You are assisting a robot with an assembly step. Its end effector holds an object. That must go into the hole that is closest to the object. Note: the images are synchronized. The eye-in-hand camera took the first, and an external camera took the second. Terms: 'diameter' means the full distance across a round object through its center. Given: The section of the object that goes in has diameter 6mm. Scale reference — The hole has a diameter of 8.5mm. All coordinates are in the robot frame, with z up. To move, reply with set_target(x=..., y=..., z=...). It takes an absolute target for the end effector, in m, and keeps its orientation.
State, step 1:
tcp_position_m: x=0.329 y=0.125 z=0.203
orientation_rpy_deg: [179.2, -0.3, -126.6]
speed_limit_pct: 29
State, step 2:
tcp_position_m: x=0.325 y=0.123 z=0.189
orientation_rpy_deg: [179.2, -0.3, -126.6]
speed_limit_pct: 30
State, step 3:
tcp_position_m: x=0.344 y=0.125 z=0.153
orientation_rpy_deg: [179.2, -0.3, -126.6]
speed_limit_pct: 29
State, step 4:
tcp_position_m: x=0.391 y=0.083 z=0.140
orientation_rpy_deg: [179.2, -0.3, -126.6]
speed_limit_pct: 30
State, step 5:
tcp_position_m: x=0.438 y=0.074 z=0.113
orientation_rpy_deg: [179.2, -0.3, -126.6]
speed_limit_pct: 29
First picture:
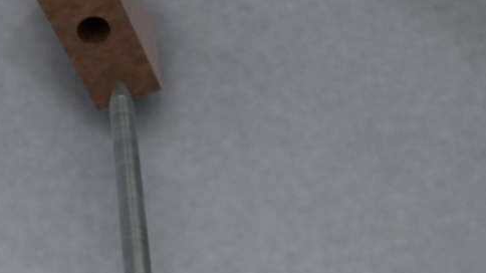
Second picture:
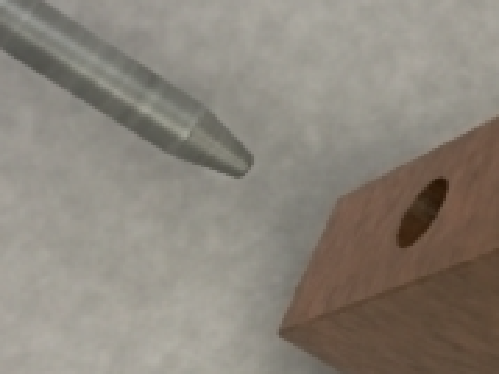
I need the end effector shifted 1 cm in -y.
set_target(x=0.438, y=0.064, z=0.113)
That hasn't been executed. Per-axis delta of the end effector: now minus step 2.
x=0.113 y=-0.049 z=-0.076
